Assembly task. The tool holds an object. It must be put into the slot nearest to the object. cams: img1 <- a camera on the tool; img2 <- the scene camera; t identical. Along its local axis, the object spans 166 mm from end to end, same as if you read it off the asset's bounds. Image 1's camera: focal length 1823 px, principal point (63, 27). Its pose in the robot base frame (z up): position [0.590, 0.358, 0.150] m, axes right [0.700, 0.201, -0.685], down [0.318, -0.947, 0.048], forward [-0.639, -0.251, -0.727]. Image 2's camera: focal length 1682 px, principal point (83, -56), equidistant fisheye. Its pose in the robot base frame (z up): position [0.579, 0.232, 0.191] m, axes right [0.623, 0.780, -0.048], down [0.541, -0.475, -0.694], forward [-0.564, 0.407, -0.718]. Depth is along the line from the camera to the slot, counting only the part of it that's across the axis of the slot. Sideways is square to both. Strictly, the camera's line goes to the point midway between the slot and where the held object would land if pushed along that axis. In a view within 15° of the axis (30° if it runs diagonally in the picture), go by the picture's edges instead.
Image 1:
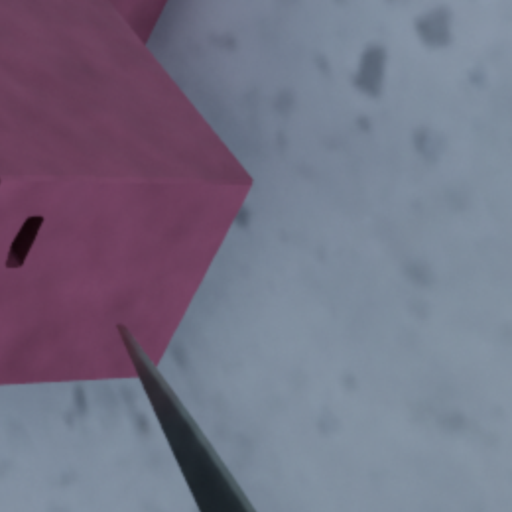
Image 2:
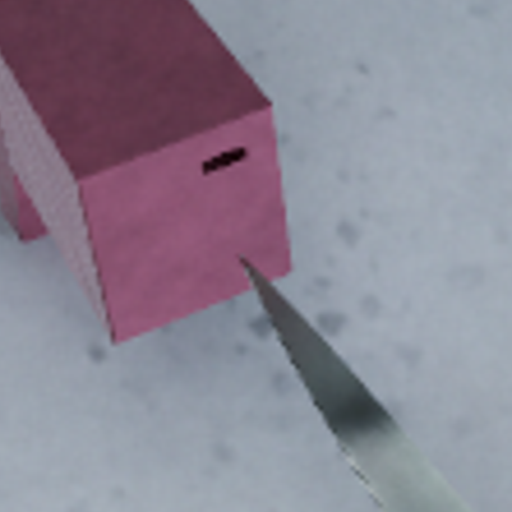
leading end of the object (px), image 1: (120, 324)
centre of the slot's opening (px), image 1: (22, 242)
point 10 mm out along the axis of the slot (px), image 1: (78, 328)
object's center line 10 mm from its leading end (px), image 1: (171, 416)
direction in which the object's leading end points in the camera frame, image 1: [-0.36, -0.58, 0.73]
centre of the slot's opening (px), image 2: (224, 159)
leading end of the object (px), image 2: (238, 253)
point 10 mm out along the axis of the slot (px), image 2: (265, 215)
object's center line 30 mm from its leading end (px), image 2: (366, 432)
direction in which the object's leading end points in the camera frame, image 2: [-0.32, -0.41, 0.85]
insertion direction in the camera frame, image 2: [-0.35, -0.47, 0.81]
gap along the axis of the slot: 7.1 mm
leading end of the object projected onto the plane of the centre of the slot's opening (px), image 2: (210, 213)
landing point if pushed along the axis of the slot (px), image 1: (80, 265)

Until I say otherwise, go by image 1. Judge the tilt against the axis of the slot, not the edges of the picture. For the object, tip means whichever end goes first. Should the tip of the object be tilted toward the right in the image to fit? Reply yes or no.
no

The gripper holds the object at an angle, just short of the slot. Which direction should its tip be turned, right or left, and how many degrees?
Left, 4 degrees

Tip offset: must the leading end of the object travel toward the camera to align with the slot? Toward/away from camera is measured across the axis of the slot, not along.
yes

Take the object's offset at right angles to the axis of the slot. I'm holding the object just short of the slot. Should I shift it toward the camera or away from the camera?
I should shift it toward the camera.

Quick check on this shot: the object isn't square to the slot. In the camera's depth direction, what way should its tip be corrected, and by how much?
Toward the camera, 3°

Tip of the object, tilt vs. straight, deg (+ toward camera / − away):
-3°

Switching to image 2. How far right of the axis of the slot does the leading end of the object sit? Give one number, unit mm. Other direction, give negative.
-4.5
